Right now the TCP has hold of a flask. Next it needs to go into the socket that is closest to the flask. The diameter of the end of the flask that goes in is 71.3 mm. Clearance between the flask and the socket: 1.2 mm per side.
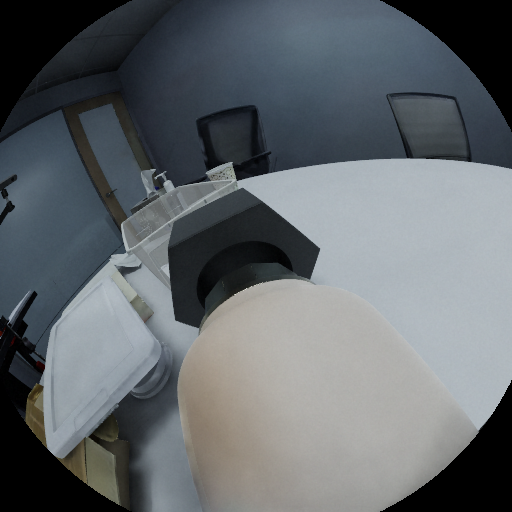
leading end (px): (255, 305)
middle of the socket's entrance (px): (247, 287)
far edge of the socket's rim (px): (260, 316)
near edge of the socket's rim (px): (229, 245)
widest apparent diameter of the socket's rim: 100 px
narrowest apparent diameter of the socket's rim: 76 px
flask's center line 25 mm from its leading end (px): (270, 339)
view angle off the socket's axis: 41.1°
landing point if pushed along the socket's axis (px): (242, 275)
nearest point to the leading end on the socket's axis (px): (260, 317)

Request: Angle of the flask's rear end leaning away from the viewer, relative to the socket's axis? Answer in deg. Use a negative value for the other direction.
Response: 0.5

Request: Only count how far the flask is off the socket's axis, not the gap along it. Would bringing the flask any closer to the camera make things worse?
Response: Yes

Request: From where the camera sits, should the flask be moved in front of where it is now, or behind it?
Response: behind
